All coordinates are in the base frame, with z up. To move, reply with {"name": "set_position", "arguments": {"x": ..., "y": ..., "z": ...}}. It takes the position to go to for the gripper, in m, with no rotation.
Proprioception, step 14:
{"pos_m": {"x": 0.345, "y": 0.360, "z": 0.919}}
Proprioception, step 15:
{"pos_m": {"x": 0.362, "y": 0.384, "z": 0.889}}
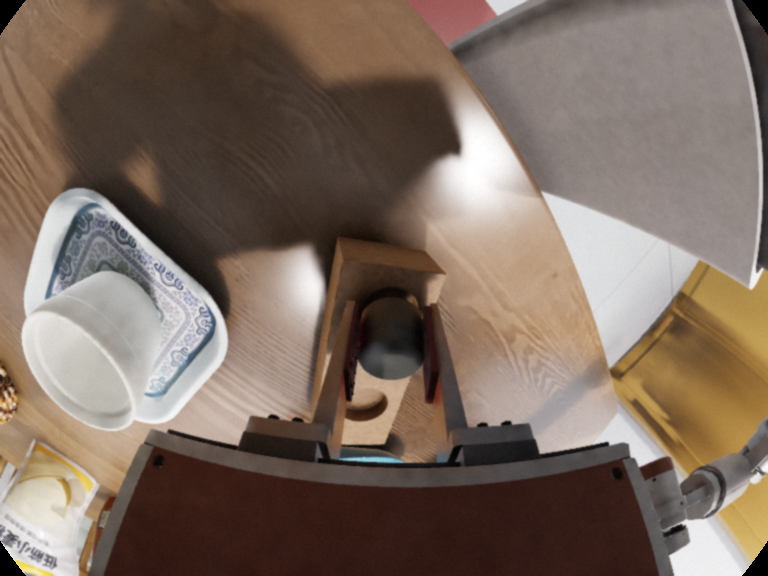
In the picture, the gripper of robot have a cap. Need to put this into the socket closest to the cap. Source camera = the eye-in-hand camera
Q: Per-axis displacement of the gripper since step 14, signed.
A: {"x": 0.017, "y": 0.024, "z": -0.030}
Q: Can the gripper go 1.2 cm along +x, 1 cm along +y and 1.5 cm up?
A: {"name": "set_position", "arguments": {"x": 0.374, "y": 0.394, "z": 0.904}}
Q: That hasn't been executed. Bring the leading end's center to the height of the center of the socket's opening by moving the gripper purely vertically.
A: {"name": "set_position", "arguments": {"x": 0.362, "y": 0.384, "z": 0.882}}
